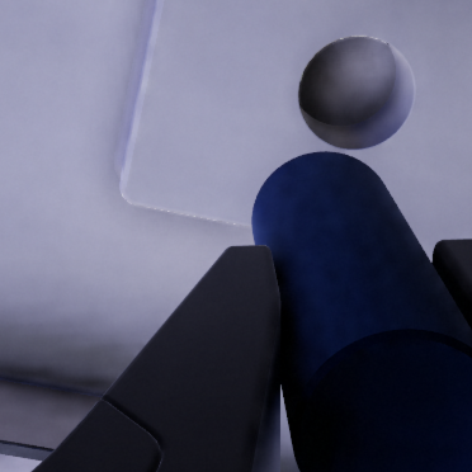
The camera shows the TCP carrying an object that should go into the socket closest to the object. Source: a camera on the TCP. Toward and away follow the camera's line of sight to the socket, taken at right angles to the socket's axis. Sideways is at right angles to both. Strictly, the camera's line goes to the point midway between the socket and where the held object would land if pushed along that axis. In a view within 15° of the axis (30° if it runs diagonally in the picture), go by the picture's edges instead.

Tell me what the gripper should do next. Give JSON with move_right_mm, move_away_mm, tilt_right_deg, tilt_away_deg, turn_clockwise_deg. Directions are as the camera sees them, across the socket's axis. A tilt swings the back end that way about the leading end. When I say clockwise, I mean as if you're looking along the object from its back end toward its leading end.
{"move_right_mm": 11.4, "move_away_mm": 0.1, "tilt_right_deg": 0, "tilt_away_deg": 1, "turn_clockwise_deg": 0}

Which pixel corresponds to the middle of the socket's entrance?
(356, 93)

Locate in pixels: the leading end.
(322, 218)

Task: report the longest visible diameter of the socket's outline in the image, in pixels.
116

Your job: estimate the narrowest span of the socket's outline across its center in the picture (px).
110

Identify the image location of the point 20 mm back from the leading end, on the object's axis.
(346, 284)

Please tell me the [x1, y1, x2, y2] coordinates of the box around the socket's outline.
[299, 37, 413, 148]

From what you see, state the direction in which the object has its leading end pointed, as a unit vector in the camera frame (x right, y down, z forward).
[-0.03, -0.27, 0.96]

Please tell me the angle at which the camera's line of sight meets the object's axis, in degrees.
20

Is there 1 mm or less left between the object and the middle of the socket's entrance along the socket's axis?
no

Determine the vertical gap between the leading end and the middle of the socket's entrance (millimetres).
39.6

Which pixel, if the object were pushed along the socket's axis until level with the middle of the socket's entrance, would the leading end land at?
(287, 130)
